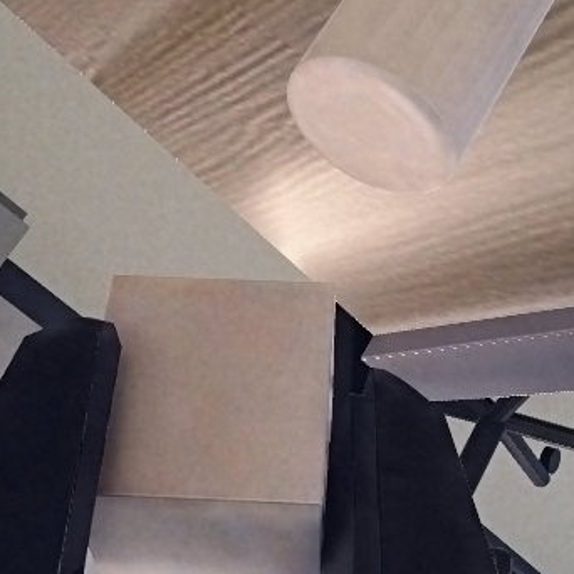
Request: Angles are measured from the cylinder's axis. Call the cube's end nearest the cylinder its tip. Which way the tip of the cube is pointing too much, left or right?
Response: It points too much to the left.
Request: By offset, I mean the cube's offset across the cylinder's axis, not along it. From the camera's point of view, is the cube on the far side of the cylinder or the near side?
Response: The near side
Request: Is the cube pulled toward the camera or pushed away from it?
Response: pulled
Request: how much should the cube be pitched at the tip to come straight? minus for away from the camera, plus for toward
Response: +17.2°
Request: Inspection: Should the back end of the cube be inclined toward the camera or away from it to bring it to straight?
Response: The back end should be inclined 17.2° away from the camera.
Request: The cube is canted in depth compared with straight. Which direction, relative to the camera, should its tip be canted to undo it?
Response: Toward the camera
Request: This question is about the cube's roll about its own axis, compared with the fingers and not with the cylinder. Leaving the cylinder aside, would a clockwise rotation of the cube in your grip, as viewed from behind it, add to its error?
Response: No
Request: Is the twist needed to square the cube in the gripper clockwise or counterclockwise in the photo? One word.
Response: clockwise
